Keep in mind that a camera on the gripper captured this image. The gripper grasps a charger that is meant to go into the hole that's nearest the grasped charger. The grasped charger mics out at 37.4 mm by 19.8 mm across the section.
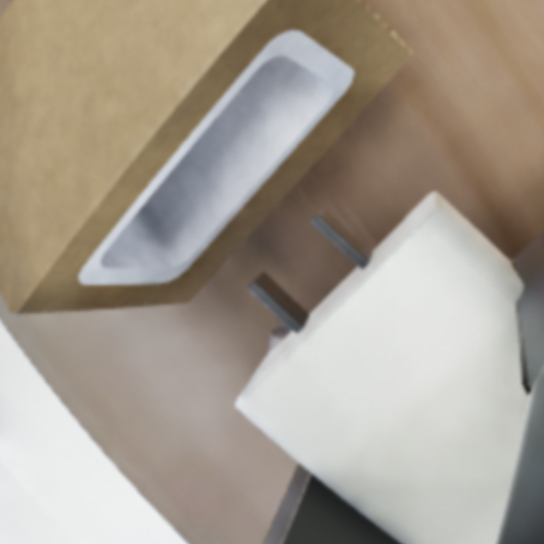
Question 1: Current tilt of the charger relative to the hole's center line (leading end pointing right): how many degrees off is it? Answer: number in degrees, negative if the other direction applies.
-6
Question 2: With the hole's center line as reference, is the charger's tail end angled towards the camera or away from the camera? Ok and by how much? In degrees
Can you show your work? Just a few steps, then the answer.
If it were straight, the charger would be seen about 71° from end-on
It's seen about 90° from end-on
Its tail end leans 90 - 71 = 19° away from the camera, so its leading end points towards the camera
Answer: away, 19°
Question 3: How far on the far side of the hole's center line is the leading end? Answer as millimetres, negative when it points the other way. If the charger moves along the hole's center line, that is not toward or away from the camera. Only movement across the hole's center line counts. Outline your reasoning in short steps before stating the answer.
Leading end at [286, 247], hole at [219, 175]
Gap along the axis ≈ 13.7 mm
Pushed straight in, it lands at [226, 176]
Its miss has a component of 5.4 px away from the camera
Scale that way ≈ 3.24 px/mm
Offset = 5.4 / 3.24 = 1.7 mm
Answer: 1.7
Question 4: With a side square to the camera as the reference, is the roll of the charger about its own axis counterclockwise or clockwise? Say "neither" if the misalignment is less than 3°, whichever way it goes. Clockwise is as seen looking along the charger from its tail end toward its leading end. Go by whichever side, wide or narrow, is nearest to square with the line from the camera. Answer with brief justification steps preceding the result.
Across its leading end, its midline runs from [252, 282] to [321, 210]
Square to the camera, that would run from [249, 284] to [322, 209]
So it's rolled about 17° counterclockwise
Answer: counterclockwise
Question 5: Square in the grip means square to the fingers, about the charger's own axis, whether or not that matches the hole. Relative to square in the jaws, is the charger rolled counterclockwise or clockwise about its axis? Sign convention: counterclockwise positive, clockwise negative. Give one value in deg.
-9
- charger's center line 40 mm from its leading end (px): [497, 437]
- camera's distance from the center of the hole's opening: 9.1 cm
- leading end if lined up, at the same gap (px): [279, 247]
